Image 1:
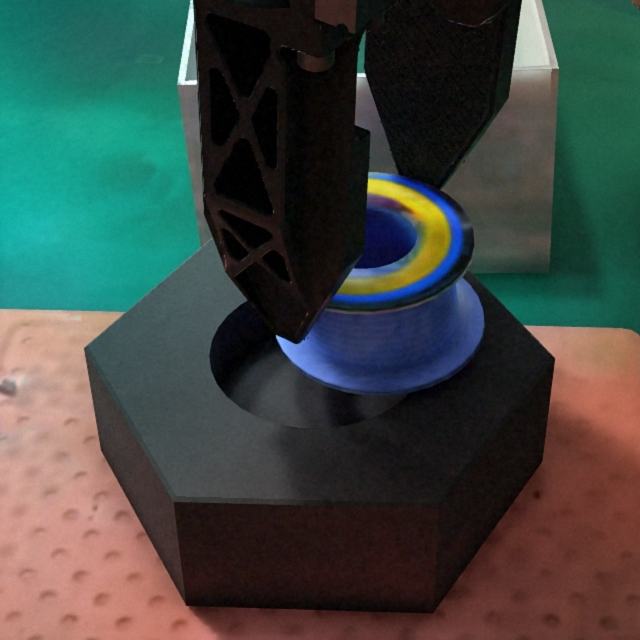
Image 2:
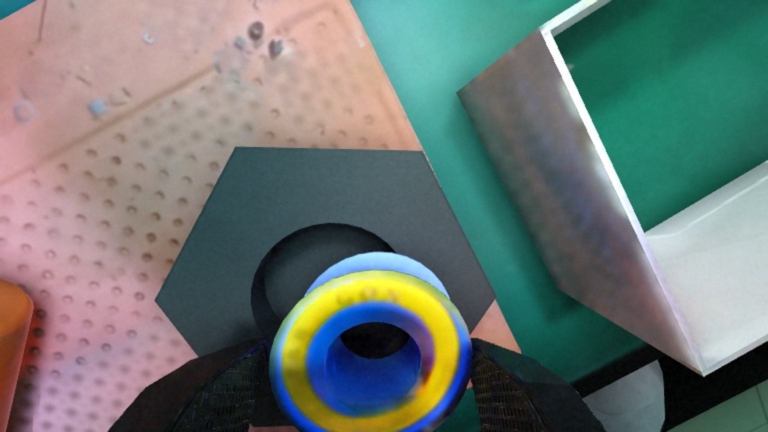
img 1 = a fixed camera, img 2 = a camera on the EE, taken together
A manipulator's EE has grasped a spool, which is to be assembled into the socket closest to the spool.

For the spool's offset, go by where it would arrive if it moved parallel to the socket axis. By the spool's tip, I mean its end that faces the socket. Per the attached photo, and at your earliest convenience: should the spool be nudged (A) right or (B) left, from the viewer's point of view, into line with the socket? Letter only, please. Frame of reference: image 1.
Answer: B

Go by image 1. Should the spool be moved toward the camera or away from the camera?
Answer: toward the camera

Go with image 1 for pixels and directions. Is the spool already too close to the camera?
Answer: No
